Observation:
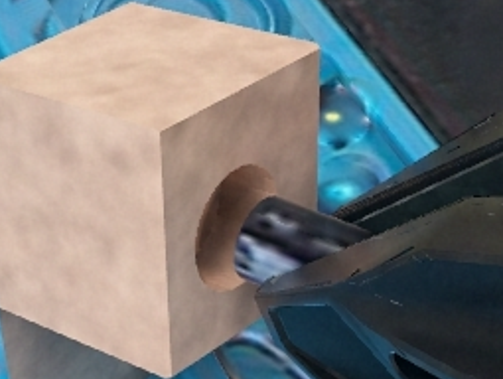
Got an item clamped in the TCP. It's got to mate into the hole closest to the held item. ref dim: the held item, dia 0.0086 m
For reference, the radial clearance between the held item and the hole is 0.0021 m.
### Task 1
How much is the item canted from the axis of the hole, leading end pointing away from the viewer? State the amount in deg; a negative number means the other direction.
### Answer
-4

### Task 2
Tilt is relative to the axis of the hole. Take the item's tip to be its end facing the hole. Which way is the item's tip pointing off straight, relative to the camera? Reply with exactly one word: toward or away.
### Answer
toward

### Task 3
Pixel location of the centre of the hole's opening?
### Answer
(237, 228)

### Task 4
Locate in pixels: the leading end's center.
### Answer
(261, 238)

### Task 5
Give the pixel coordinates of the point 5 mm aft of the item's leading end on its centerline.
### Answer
(303, 255)

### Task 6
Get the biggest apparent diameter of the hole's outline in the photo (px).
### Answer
132 px

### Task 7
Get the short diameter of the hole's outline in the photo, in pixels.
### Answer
73 px

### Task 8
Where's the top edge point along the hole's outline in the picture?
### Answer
(259, 164)

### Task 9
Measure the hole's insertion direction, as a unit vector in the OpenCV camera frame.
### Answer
[-0.70, -0.36, 0.62]

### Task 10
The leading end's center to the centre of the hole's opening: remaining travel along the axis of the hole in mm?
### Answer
3.0 mm

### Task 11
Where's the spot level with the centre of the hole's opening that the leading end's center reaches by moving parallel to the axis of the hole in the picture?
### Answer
(236, 230)

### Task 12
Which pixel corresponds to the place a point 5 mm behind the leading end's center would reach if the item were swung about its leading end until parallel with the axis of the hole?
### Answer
(302, 252)
